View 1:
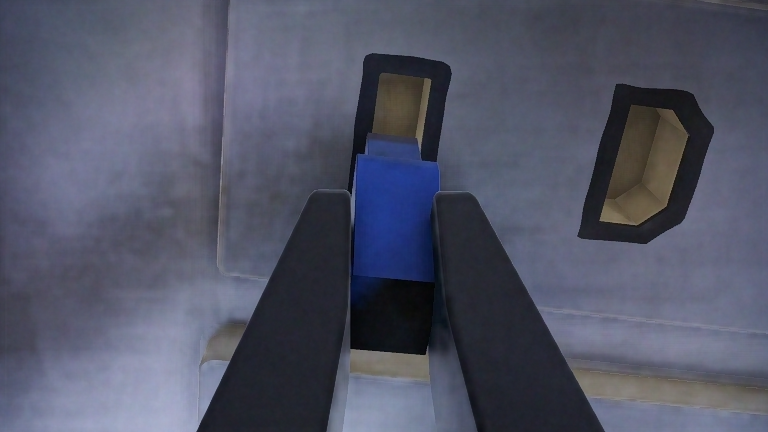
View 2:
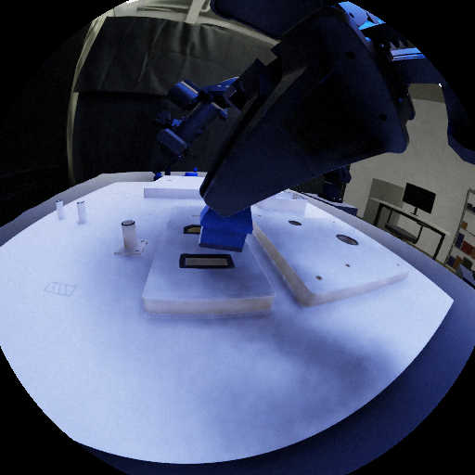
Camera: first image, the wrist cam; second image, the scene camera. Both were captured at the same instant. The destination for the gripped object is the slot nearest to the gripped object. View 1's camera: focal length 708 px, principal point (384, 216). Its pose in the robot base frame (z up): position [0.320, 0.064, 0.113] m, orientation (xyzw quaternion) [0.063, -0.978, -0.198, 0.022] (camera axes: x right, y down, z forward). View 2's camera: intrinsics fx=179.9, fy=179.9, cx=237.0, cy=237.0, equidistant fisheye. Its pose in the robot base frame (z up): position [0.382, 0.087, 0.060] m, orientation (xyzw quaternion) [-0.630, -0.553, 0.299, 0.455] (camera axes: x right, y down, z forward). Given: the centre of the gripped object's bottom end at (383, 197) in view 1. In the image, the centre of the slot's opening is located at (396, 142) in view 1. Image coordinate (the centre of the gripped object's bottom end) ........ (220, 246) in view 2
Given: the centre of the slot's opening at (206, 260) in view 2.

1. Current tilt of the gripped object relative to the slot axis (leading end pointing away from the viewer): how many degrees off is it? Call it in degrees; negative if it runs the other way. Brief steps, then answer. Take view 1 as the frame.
If it were straight, the gripped object would be seen about 21° from end-on
It's seen about 29° from end-on
Its rear end leans 29 - 21 = 8° away from the viewer, so its leading end points toward the viewer
Final answer: -8
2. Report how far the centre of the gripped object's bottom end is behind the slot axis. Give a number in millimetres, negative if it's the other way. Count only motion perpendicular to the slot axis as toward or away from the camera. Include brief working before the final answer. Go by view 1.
View 1: leading end at (383, 197), slot at (396, 142)
View 2: leading end at (220, 246), slot at (206, 260)
Let g be the gap along the axis, d the offset away from view 1's camera, and s the offset to the right in view 1
s ≈ -2.4 mm
In view 1 it looks 7.2 mm out along the axis: 0.29 g + 0.95 d + 0.04 s = 7.2
In view 2 it looks 6.5 mm out along the axis: 0.84 g + 0.16 d + 0.51 s = 6.5
Solving: g = 8.2 mm, d = 5.2 mm
Final answer: 5.2
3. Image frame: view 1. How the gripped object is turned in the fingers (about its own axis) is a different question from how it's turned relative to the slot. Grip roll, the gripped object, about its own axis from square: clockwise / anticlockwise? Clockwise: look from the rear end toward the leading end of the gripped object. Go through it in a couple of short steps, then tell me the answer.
Across its leading end, its midline runs from (359, 194) to (407, 199)
Square in the fingers, that would run from (359, 196) to (407, 197)
So it's rolled about 6° clockwise
Final answer: clockwise
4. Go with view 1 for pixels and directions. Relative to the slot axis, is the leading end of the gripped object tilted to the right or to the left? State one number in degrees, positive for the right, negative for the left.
0
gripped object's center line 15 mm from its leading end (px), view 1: (387, 259)
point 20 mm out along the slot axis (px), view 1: (402, 192)
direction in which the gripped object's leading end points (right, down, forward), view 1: [-0.03, -0.51, 0.86]
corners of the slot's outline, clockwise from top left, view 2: (185, 256), (226, 256), (228, 265), (184, 265)
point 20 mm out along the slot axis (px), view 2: (209, 219)
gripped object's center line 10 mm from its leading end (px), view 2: (225, 224)
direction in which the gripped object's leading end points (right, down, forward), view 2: [-0.25, 0.91, 0.34]
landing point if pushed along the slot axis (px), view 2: (218, 262)
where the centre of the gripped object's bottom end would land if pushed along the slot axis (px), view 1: (382, 176)
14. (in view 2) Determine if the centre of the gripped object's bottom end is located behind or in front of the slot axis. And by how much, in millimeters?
0.6 mm in front
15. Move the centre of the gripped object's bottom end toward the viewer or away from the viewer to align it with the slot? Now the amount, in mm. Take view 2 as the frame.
0.6 mm away
